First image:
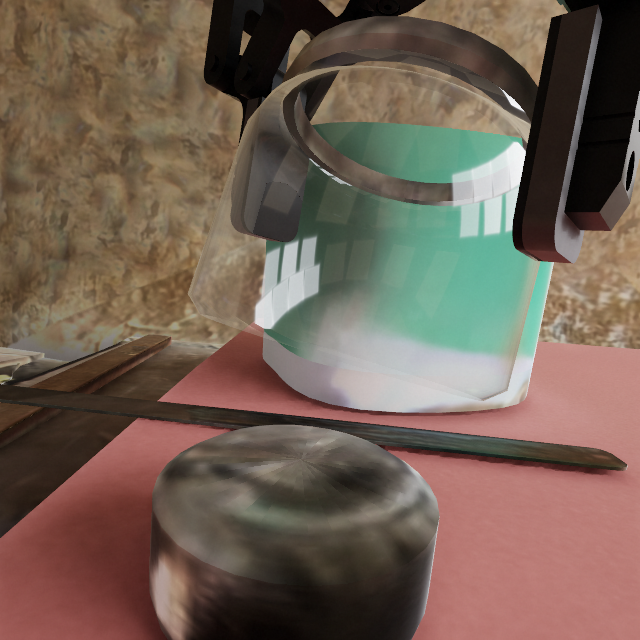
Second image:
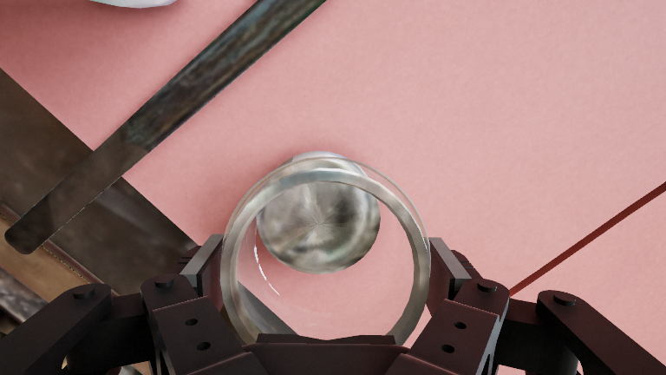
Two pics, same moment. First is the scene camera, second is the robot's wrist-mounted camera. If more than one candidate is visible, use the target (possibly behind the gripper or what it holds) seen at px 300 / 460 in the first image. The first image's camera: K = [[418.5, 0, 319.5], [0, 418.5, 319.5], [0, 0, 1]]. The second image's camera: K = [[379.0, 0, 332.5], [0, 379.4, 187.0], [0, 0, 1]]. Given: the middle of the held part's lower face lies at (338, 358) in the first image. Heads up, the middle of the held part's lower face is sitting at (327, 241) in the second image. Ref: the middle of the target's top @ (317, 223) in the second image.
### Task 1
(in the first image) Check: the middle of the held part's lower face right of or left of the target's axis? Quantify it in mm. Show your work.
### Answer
Leading end at (338, 358), target at (300, 460)
Gap along the axis ≈ 27.7 mm
Pushed straight on, it lands at (327, 465)
Its miss has a component of 26.7 px right
Scale that way ≈ 3.94 px/mm
Offset = 26.7 / 3.94 = 6.8 mm
=> 6.8 mm right
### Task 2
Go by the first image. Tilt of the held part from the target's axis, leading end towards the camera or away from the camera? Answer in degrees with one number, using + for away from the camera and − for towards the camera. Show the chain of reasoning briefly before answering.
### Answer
If it were straight, the held part would be seen about 78° from end-on
It's seen about 92° from end-on
Its back end leans 92 - 78 = 14° away from the camera, so its leading end points towards the camera
=> -14
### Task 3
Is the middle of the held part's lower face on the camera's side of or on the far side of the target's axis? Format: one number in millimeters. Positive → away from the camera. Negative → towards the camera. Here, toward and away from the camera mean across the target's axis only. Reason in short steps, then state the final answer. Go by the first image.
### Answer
The first image: leading end at (338, 358), target at (300, 460)
The second image: leading end at (327, 241), target at (317, 223)
Let g be the gap along the axis, d the offset away from the first image's camera, and s the offset to the right in the first image
s ≈ 6.8 mm
In the first image it looks 24.2 mm out along the axis: 0.9 g + 0.44 d - 0.01 s = 24.2
In the second image it looks 7.9 mm out along the axis: 0.42 g - 0.64 d - 0.64 s = 7.9
Solving: g = 27.5 mm, d = -1.1 mm
=> -1.1
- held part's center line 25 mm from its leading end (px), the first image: (367, 262)
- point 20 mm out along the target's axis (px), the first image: (308, 384)
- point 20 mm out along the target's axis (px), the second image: (315, 240)
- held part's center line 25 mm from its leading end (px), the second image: (326, 252)
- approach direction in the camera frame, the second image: [0.00, -0.33, 0.95]
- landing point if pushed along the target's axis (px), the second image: (328, 218)
